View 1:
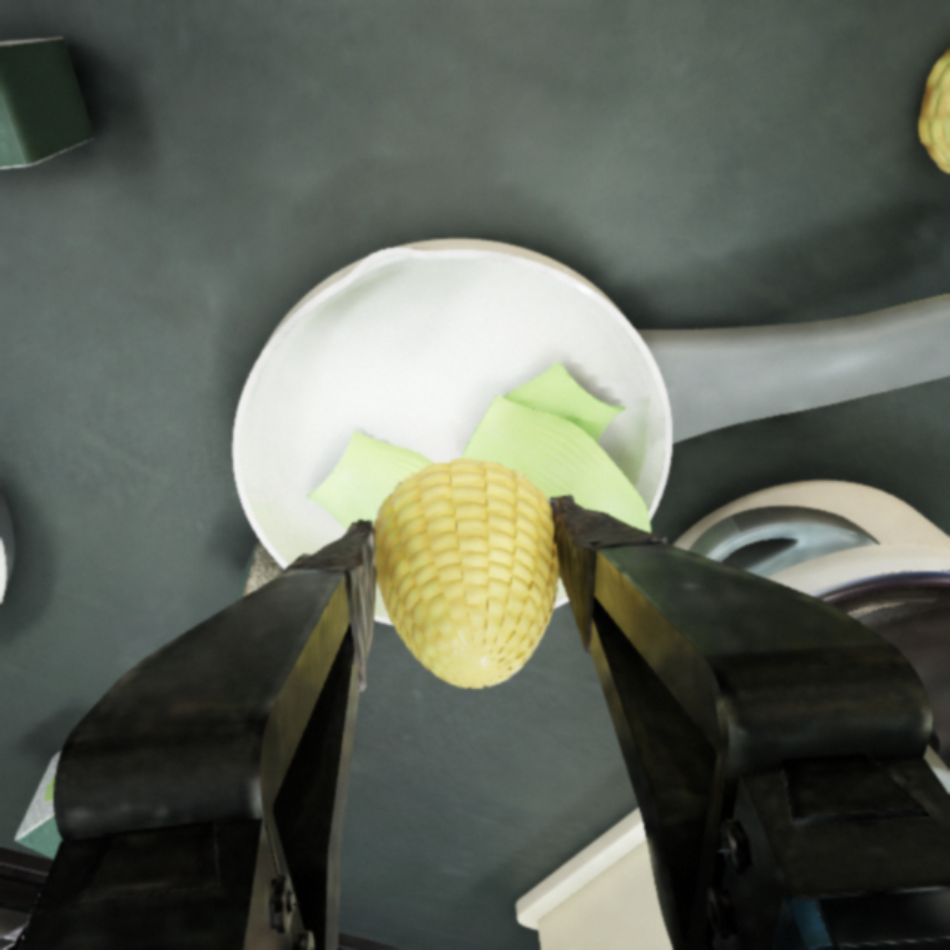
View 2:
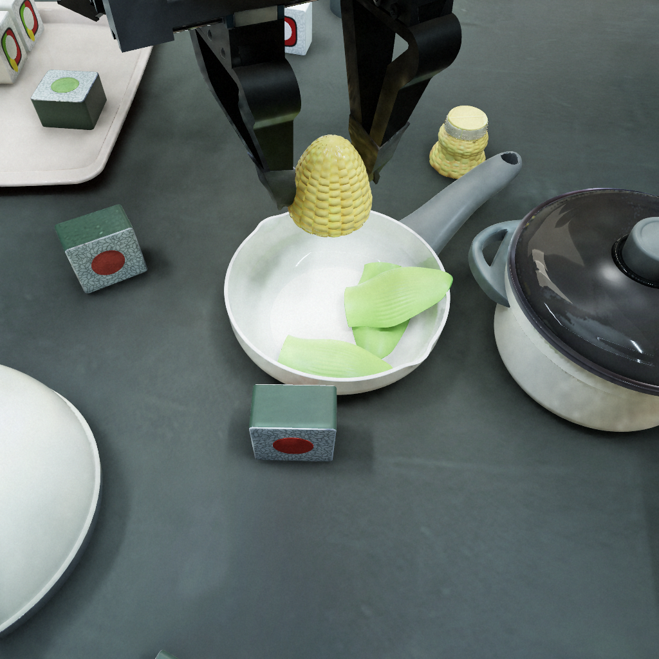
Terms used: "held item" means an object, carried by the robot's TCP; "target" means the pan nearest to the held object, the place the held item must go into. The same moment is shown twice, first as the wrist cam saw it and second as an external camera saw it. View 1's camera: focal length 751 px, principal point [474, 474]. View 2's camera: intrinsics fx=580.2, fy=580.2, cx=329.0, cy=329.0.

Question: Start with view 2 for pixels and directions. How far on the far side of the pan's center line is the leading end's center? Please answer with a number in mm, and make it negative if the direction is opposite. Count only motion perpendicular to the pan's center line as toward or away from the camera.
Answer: 10.2
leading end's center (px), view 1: [465, 533]
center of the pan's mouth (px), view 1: [455, 470]
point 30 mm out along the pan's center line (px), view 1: [462, 539]
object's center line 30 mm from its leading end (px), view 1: [475, 635]
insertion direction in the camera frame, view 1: [-0.07, -0.53, 0.84]
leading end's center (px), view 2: [329, 208]
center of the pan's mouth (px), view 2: [336, 284]
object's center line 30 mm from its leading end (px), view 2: [331, 155]
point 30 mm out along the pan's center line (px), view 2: [339, 244]
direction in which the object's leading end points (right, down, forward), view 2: [-0.03, 0.57, 0.82]
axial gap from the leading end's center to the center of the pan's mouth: 43.3 mm
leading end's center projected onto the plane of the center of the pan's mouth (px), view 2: [326, 269]
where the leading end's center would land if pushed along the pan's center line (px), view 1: [455, 433]
